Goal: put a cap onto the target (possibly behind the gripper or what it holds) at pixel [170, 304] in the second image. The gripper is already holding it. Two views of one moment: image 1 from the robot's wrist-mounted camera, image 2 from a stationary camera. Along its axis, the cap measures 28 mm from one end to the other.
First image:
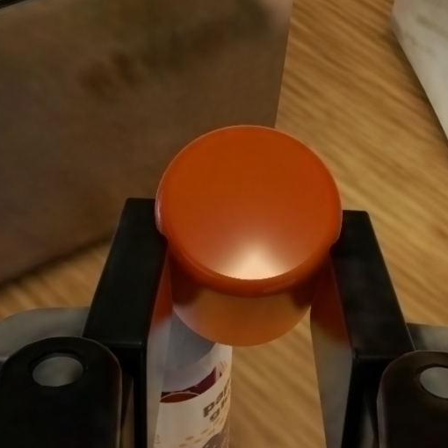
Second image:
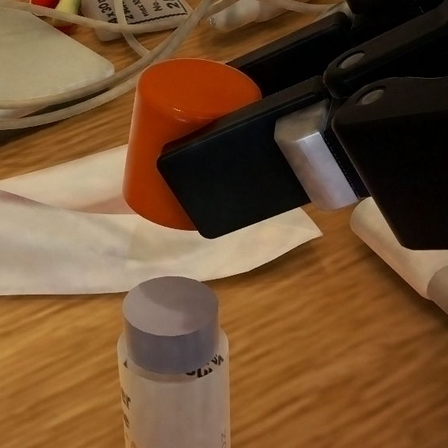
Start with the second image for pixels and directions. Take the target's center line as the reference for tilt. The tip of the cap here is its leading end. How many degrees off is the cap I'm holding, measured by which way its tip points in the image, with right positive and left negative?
-10°
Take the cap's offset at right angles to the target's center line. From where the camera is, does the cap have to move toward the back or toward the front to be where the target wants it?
front
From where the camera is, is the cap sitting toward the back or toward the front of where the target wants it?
back
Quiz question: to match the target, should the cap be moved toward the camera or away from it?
Toward it
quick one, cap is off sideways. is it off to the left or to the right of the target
to the right
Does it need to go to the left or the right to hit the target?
left
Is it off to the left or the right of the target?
right
